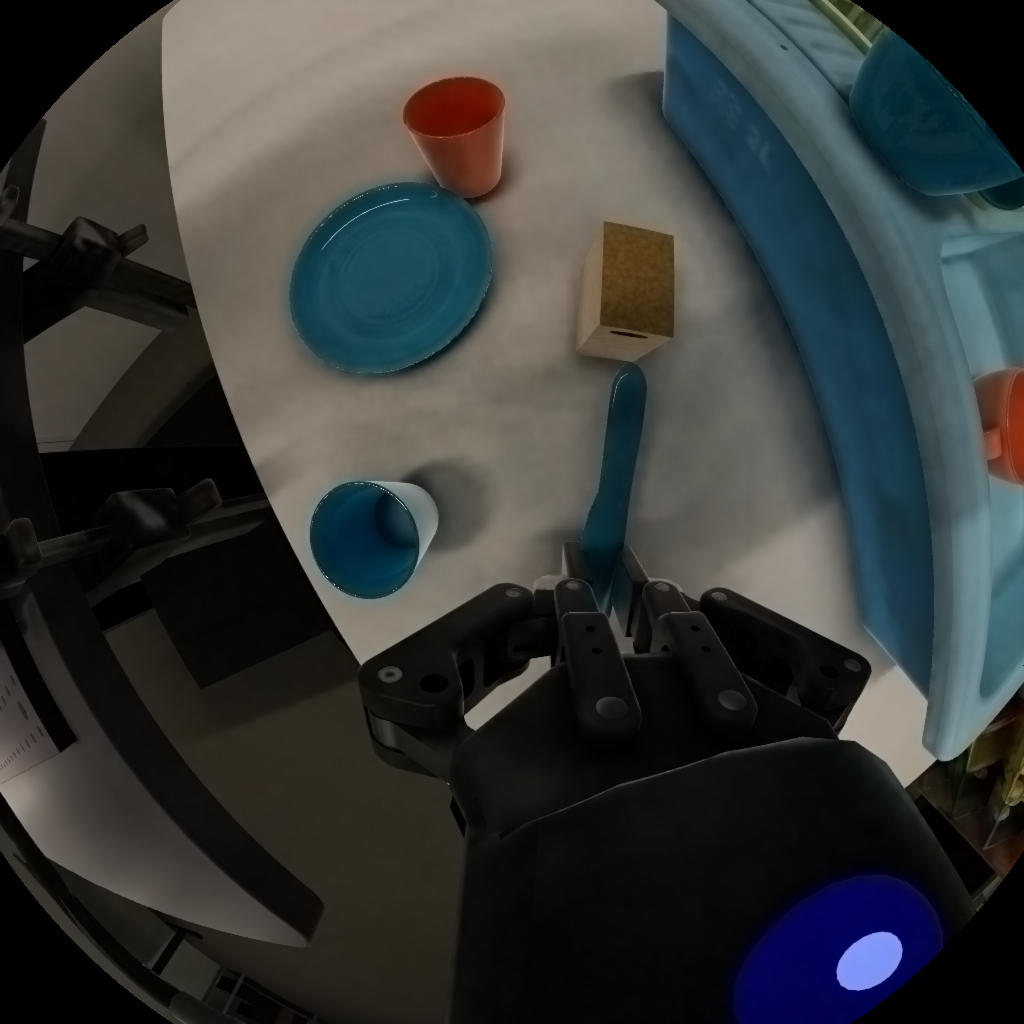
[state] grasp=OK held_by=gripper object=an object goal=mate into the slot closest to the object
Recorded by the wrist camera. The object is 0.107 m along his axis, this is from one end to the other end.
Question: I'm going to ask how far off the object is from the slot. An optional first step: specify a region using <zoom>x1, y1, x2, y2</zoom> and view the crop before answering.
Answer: <zoom>520, 280, 750, 510</zoom>
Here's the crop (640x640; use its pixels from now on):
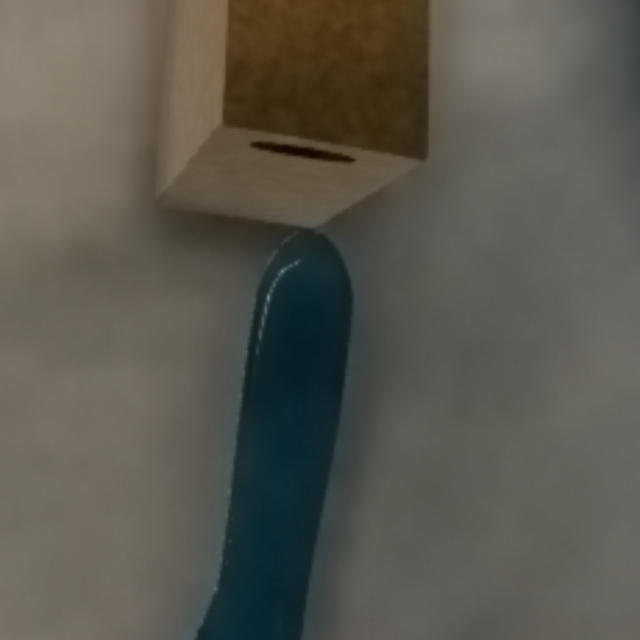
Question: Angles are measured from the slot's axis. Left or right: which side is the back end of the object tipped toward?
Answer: Left
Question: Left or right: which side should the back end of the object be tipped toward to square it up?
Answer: Right
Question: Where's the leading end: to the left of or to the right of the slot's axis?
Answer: Right
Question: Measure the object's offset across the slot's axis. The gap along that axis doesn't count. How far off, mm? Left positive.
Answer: -1.6 mm
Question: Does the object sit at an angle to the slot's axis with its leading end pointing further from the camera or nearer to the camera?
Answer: Nearer
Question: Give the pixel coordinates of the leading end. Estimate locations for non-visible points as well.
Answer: (312, 232)
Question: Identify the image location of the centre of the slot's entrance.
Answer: (303, 152)
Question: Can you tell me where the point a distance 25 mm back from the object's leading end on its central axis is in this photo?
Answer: (289, 426)
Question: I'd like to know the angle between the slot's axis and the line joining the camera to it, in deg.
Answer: 73 degrees
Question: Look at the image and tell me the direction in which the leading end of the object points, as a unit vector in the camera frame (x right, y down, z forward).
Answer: [0.08, -0.94, -0.33]
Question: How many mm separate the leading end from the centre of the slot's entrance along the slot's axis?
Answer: 10.3 mm
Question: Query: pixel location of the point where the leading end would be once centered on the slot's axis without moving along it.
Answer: (299, 230)
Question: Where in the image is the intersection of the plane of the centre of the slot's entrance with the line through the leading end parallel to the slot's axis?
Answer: (316, 154)
